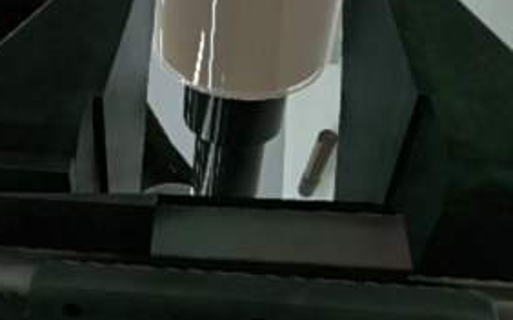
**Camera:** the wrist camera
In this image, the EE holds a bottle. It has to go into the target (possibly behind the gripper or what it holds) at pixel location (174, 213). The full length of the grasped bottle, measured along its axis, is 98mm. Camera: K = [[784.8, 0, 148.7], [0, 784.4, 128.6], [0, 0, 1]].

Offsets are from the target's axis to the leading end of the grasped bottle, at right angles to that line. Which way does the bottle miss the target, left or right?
right
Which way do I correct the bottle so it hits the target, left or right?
left
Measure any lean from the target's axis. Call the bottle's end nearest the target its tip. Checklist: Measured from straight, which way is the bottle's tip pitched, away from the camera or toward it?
The tip is pitched 4.1° toward the camera.
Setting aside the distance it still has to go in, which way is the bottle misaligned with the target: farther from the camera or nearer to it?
Nearer
